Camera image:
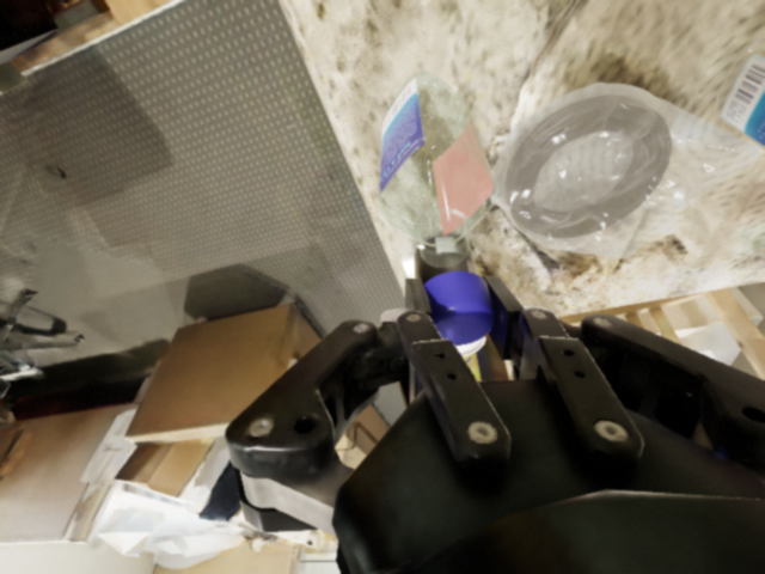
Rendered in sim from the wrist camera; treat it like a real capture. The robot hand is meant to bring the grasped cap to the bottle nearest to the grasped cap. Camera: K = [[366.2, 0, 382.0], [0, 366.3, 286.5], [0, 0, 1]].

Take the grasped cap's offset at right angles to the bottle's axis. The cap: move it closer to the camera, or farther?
Farther
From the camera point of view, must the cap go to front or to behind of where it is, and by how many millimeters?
To behind, 2 mm
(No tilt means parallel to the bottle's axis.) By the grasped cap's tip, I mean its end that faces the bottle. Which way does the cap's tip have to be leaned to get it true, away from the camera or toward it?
Away
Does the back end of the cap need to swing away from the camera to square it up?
No
